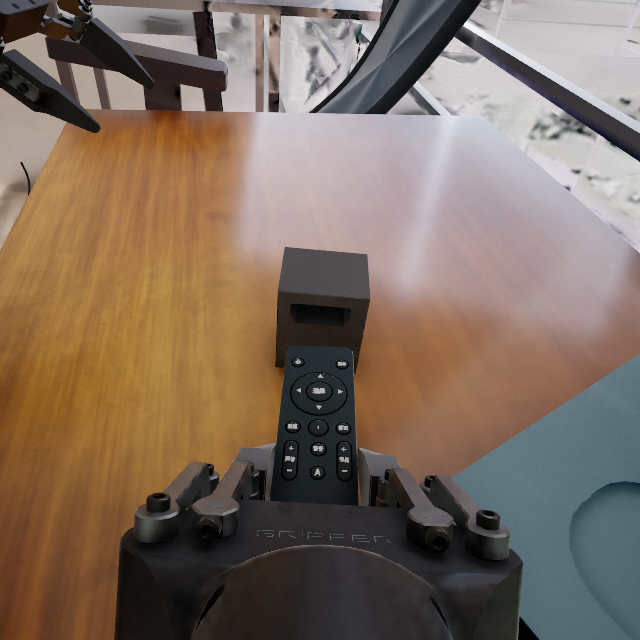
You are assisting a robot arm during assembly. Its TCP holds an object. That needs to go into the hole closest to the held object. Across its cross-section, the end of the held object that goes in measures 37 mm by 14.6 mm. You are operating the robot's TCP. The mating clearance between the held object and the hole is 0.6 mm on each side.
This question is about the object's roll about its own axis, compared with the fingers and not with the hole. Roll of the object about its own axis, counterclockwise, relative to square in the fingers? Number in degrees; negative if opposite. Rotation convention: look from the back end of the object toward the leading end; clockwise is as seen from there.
2

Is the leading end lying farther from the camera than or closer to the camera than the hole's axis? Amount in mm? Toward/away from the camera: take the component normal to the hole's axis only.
0.2 mm farther

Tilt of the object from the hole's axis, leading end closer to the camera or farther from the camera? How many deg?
2° farther

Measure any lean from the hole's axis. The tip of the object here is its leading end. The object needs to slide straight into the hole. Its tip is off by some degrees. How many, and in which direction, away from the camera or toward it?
2 degrees, away from the camera.

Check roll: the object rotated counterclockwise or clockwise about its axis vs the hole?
Counterclockwise

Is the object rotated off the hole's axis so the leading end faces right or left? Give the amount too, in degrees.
0°

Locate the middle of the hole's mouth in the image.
(320, 315)

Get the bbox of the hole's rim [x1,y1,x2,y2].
[289, 303, 352, 326]

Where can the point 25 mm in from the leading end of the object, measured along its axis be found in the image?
(318, 387)

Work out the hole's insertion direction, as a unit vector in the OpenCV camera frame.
[0.03, -0.67, 0.74]

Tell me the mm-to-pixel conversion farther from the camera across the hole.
1.2

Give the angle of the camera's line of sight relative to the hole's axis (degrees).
41

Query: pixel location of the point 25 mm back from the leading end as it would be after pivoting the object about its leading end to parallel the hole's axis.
(318, 389)

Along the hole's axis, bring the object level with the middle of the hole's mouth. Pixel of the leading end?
(321, 315)

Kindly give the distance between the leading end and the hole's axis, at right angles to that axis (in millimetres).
0.7

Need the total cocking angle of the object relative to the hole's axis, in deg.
2
